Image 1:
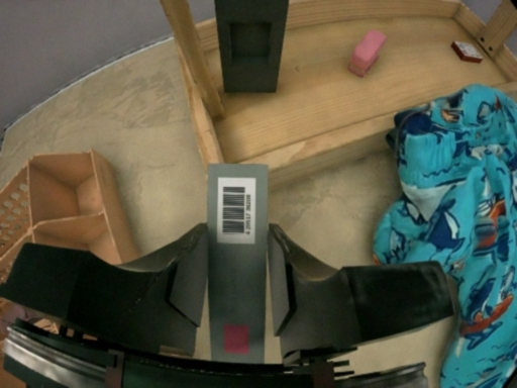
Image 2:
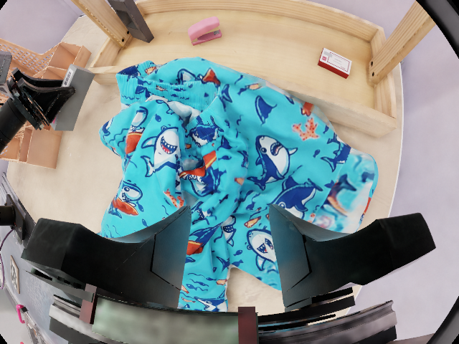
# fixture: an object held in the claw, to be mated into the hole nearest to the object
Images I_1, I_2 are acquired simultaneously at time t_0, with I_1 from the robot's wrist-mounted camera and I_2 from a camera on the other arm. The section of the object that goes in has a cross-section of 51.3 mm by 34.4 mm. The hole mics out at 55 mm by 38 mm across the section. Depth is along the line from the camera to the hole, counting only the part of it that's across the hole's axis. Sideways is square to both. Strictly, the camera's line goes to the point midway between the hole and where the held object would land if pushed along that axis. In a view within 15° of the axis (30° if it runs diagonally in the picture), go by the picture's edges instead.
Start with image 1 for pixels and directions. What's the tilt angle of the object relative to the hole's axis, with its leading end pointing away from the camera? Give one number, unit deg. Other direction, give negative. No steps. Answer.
-14
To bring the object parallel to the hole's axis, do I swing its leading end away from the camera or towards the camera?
Away
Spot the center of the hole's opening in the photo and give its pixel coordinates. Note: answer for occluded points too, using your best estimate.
(249, 44)
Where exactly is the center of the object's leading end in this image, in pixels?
(239, 170)
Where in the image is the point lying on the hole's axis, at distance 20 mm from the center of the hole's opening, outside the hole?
(249, 58)
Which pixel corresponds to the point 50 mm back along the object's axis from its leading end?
(237, 246)
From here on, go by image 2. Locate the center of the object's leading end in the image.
(82, 69)
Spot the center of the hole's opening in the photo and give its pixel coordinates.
(126, 19)
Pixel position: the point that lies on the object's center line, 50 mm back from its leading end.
(72, 92)
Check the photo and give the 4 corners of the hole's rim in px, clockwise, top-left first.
(115, 9), (126, 12), (137, 29), (127, 26)
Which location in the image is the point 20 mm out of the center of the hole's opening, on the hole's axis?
(119, 26)
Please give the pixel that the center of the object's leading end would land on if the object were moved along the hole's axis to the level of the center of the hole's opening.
(125, 19)
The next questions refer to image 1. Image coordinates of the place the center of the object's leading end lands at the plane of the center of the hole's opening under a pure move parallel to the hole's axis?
(244, 45)
